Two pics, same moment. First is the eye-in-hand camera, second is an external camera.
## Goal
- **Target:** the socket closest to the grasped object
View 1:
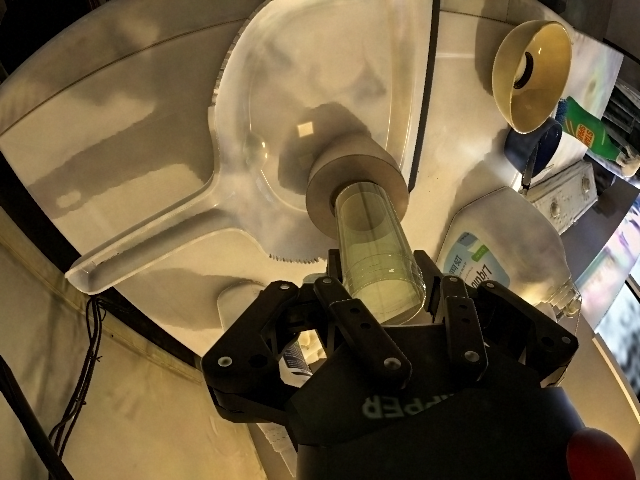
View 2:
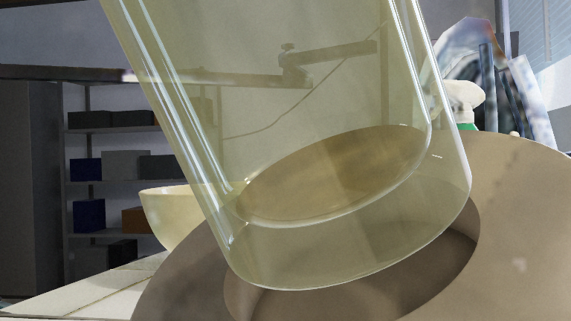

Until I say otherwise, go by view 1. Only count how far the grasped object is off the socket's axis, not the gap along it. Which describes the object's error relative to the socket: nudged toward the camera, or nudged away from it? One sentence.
It's nudged away from the camera.
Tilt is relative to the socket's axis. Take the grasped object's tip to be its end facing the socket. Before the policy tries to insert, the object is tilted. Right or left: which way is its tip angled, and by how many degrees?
Left, 4 degrees
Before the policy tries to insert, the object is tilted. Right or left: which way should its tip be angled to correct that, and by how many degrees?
Right, 4 degrees
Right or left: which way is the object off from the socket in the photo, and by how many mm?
Right, 3.6 mm
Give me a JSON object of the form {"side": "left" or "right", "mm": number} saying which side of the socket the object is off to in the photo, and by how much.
{"side": "right", "mm": 3.6}
